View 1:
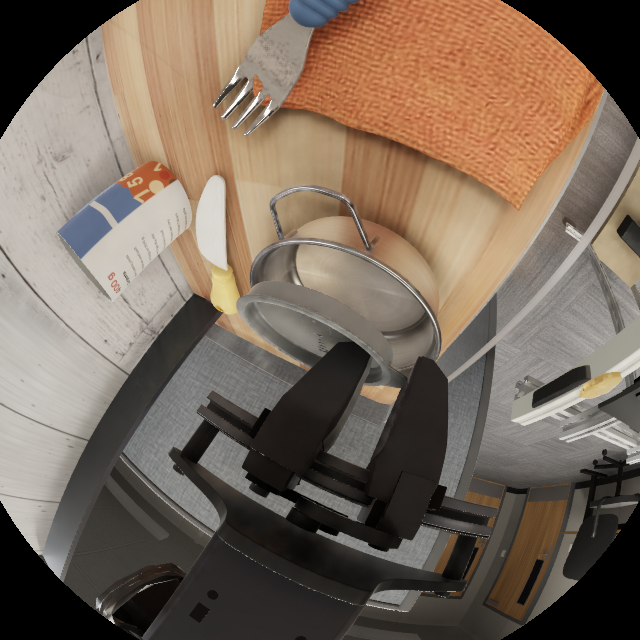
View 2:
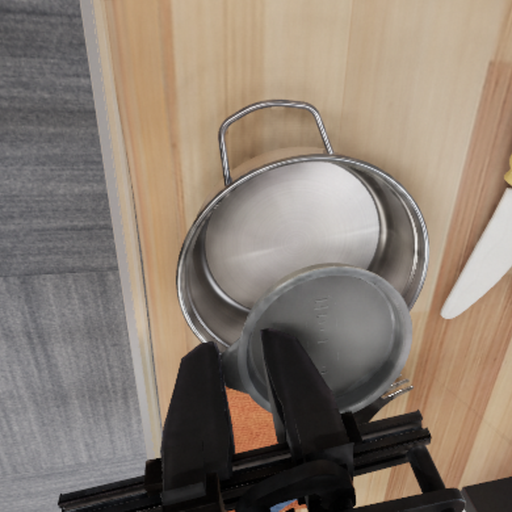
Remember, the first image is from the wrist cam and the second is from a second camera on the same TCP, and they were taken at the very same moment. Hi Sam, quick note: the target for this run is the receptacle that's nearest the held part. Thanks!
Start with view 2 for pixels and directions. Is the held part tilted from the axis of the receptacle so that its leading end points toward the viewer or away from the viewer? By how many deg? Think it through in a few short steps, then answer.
Leading end at (323, 337)
10 mm back along its center line: (330, 352)
If it were straight, that would be at (330, 355)
The difference has a component of 2.6 px toward the viewer
At about 2.06 px/mm, that's 2.6 / 2.06 = 1.3 mm
Its tail end leans asin(1.3 / 10) = 7° that way, so its leading end points away from the viewer
Answer: away, 7°
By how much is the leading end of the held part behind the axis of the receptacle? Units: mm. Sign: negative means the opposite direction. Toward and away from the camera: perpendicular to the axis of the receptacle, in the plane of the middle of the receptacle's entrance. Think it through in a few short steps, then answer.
View 2: leading end at (323, 337), receptacle at (311, 280)
View 1: leading end at (318, 330), receptacle at (335, 327)
Let g be the gap along the axis, d the offset away from view 2's camera, and s the offset to the right in view 2
s ≈ -4.0 mm
In view 2 it looks 21.3 mm out along the axis: 0.58 g + 0.81 d + 0.02 s = 21.3
In view 1 it looks 4.3 mm out along the axis: 0.86 g - 0.42 d + 0.27 s = 4.3
Solving: g = 14.2 mm, d = 16.2 mm
Answer: 16.2
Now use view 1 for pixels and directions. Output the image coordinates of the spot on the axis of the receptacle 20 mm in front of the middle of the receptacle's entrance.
(316, 362)
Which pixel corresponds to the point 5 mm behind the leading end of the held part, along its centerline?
(313, 341)
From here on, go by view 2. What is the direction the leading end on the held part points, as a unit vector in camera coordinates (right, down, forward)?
[-0.26, -0.36, 0.90]
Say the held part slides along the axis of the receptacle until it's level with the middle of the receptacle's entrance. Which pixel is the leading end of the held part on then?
(314, 314)
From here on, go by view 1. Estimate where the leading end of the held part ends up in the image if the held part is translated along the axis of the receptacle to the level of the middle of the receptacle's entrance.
(333, 304)
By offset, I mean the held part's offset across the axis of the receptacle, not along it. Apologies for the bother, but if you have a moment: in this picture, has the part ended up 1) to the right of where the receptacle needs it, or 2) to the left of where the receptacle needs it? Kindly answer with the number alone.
2
